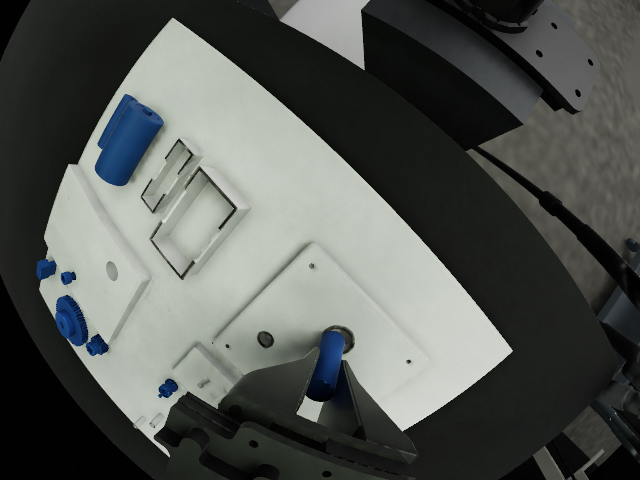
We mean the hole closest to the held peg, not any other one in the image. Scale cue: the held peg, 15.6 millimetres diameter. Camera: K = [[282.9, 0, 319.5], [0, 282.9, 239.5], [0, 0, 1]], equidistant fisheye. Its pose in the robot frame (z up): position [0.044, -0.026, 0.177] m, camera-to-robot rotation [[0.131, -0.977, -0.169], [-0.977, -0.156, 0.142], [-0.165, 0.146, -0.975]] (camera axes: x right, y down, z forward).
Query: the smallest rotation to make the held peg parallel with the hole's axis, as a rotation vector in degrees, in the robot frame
[1, 4, 0]

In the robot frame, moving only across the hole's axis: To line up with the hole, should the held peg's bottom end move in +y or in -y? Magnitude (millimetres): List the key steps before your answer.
Move right ≈ 3.2 mm, along [-0.06, -1.00, 0.00]
Move away from the camera ≈ 0.3 mm, along [-1.00, 0.06, 0.00]
y: 3.2 × -1.0 + 0.3 × 0.06 = -3.2 mm
=> 3.2 mm -y

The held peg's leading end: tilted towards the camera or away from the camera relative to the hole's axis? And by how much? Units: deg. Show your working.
Leading end at (332, 340)
30 mm back along its center line: (324, 368)
If it were straight, that would be at (325, 366)
The difference has a component of 2.7 px away from the camera
At about 1.46 px/mm, that's 2.7 / 1.46 = 1.8 mm
Its rear end leans asin(1.8 / 30) = 3° that way, so its leading end points towards the camera
=> 3 degrees towards

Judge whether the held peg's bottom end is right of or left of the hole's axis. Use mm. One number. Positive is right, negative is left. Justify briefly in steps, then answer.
Leading end at (332, 340), hole at (337, 340)
Gap along the axis ≈ 1.7 mm
Pushed straight in, it lands at (333, 339)
Its miss has a component of 5.0 px left
Scale that way ≈ 1.56 px/mm
Offset = 5.0 / 1.56 = 3.2 mm
=> -3.2

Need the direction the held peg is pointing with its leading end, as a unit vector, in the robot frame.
[0.06, -0.01, -1.00]

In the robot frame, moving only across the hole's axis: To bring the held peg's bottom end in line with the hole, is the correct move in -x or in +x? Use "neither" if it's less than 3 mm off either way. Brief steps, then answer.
Move right ≈ 3.2 mm, along [-0.06, -1.00, 0.00]
Move away from the camera ≈ 0.3 mm, along [-1.00, 0.06, 0.00]
x: 3.2 × -0.06 + 0.3 × -1.0 = -0.5 mm
=> neither

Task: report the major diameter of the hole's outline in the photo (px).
27

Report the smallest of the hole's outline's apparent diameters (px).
23

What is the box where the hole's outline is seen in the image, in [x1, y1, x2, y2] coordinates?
[324, 329, 351, 352]

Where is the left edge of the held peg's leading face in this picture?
(320, 337)

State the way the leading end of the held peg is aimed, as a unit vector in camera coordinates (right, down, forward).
[0.18, -0.21, 0.96]

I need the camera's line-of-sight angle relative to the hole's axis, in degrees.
29

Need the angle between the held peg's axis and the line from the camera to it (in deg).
33

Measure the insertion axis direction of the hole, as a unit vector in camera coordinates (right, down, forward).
[0.17, -0.15, 0.98]

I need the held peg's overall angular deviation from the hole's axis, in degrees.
4
